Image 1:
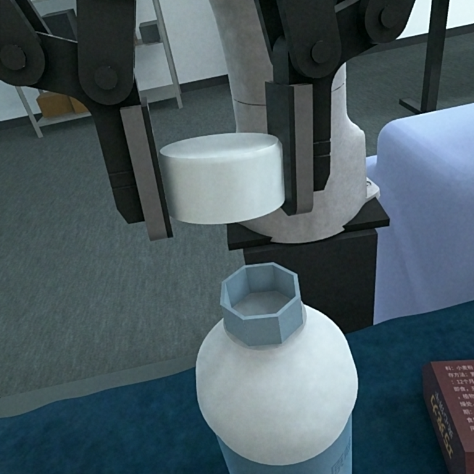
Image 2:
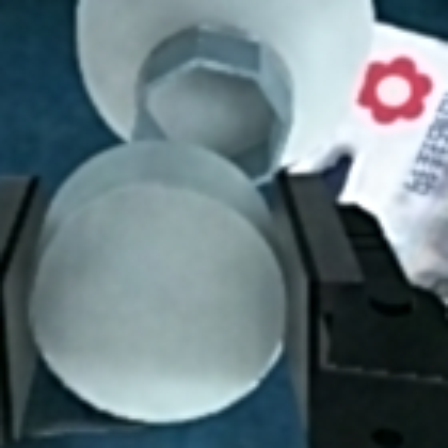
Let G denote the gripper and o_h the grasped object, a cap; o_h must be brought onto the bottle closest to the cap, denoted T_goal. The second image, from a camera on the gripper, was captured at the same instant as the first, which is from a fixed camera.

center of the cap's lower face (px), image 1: (225, 201)
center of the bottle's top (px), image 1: (259, 288)
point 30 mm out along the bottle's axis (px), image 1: (247, 220)
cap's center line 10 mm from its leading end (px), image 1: (222, 169)
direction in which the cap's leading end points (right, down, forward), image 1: [0.09, 0.91, 0.40]
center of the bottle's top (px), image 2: (209, 132)
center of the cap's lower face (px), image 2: (158, 253)
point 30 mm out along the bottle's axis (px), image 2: (199, 222)
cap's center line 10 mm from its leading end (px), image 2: (158, 283)
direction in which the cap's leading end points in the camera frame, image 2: [0.05, -0.19, 0.98]
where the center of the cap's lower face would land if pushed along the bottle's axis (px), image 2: (179, 132)
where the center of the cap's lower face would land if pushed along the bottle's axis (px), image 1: (244, 293)
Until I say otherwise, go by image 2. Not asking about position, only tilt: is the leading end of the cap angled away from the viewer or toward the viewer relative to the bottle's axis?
away
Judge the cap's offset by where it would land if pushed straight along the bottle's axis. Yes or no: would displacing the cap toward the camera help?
Yes
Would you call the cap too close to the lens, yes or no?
No
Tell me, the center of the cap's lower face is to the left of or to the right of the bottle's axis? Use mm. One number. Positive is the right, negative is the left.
-5.5
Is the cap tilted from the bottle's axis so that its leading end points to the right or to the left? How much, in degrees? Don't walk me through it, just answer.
5 deg left
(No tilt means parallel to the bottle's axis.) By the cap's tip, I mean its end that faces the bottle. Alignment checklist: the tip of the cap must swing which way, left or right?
right
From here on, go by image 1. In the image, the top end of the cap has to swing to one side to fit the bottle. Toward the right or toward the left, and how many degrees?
Toward the left, 5°
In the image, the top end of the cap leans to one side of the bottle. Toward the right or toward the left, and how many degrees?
Toward the right, 5°
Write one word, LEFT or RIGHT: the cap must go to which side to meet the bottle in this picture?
RIGHT
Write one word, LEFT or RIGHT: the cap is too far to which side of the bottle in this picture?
LEFT
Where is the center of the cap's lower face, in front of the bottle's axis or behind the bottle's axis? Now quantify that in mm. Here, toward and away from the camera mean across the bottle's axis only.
0.8 mm in front
